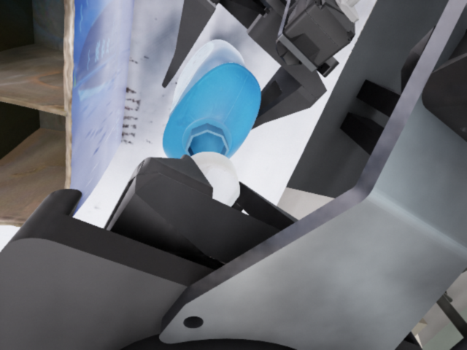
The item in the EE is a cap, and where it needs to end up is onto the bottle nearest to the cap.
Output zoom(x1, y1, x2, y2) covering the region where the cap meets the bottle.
zoom(140, 110, 280, 250)
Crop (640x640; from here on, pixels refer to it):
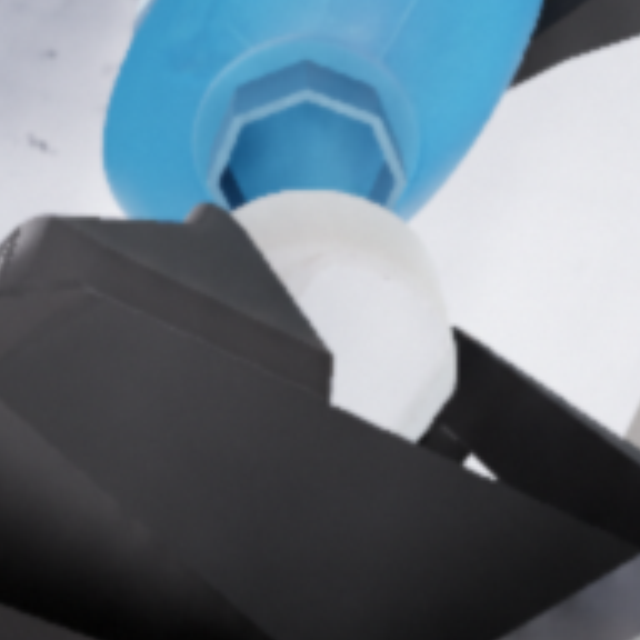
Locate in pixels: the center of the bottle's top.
(308, 183)
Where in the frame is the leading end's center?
(311, 307)
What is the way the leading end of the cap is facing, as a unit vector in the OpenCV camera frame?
[-0.09, -0.50, 0.86]
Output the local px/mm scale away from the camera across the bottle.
6.8
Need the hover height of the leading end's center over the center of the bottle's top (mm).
24 mm
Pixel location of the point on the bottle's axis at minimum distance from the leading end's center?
(312, 272)
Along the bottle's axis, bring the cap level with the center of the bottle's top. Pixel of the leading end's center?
(307, 215)
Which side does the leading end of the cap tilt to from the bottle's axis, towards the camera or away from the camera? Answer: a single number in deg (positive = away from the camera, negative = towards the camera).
0
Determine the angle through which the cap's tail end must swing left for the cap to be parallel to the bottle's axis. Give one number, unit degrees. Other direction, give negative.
-1
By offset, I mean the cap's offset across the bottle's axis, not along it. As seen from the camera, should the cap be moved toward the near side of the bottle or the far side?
near
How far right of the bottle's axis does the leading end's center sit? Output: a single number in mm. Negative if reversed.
0
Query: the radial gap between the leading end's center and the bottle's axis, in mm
5 mm
